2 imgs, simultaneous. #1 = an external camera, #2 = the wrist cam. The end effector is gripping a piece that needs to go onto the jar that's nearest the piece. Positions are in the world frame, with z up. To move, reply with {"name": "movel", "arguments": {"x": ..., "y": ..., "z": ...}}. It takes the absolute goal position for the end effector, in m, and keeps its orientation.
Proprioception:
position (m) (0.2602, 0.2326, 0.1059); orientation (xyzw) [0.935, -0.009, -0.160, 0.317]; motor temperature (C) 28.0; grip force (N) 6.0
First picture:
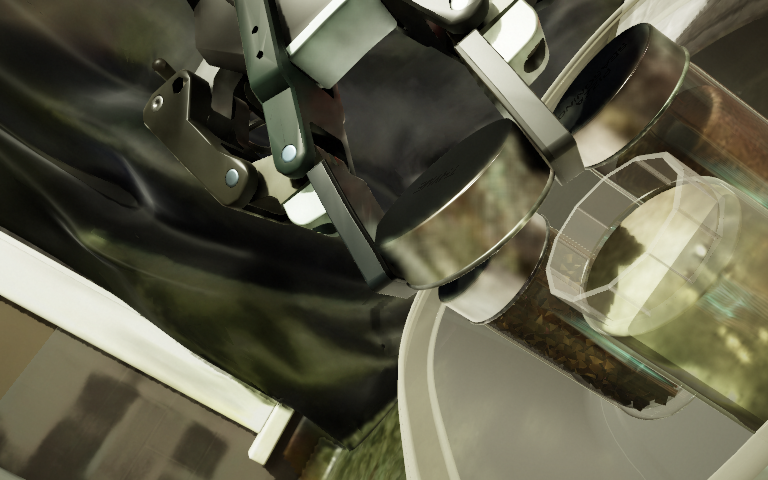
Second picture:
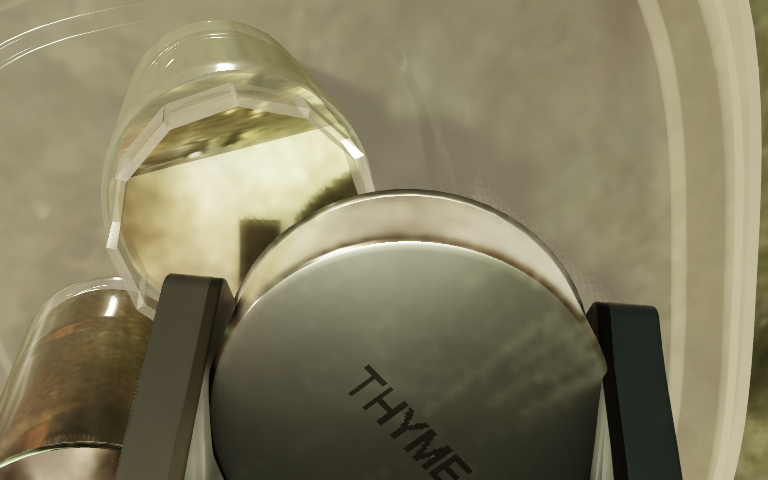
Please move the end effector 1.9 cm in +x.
{"name": "movel", "arguments": {"x": 0.2792, "y": 0.2326, "z": 0.1059}}
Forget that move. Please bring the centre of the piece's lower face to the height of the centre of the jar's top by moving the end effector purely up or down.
{"name": "movel", "arguments": {"x": 0.2602, "y": 0.2326, "z": 0.0852}}
